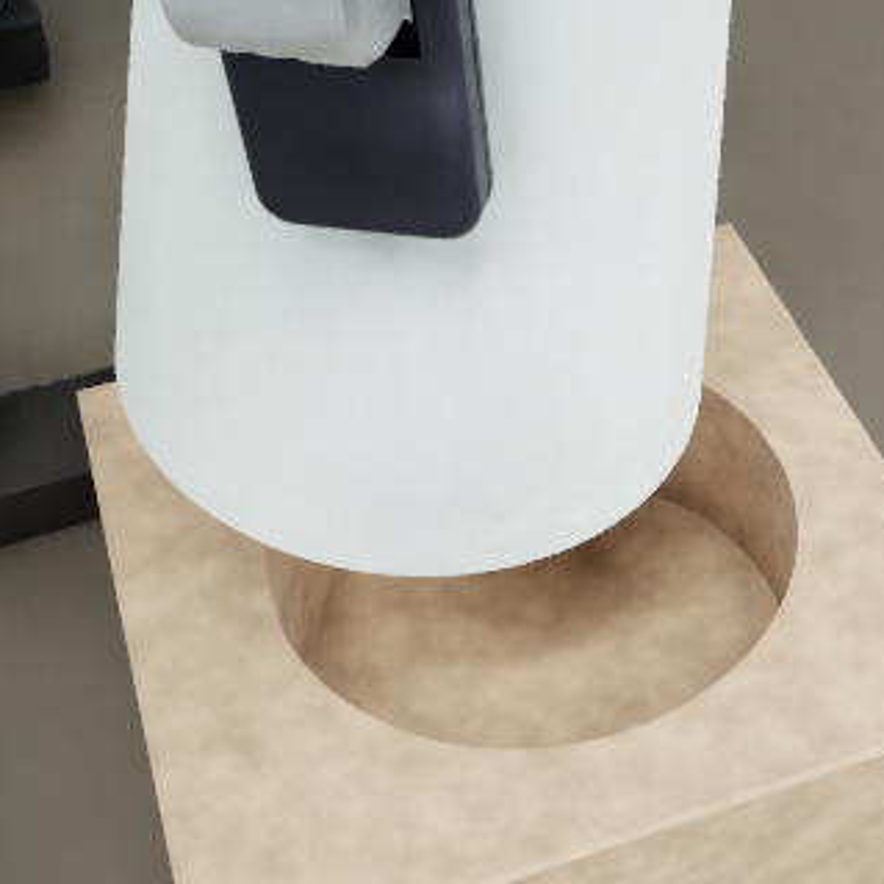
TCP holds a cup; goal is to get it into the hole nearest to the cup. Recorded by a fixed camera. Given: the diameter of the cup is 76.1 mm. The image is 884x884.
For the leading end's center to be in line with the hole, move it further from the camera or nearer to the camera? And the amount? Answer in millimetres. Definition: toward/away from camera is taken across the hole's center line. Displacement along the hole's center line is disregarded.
Further, 1.5 mm
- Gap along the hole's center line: 39.8 mm
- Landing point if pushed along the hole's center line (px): (450, 545)
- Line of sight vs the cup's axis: 45.3°
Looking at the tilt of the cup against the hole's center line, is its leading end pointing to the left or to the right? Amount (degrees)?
Left, 9.7°
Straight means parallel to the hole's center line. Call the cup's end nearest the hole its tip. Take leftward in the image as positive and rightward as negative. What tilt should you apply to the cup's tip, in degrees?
-9.7°
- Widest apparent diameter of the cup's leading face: 584 px
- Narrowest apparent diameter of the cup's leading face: 409 px
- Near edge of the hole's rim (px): (569, 744)
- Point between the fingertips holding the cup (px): (468, 45)
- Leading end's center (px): (416, 350)
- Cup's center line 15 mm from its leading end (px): (422, 265)
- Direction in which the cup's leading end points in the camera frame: [-0.15, 0.66, 0.73]
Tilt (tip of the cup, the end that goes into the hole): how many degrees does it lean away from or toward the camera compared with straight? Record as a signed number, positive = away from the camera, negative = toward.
3.0°
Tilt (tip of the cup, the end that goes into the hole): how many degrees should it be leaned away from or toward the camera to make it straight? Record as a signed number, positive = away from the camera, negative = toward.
-3.0°
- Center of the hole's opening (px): (532, 526)
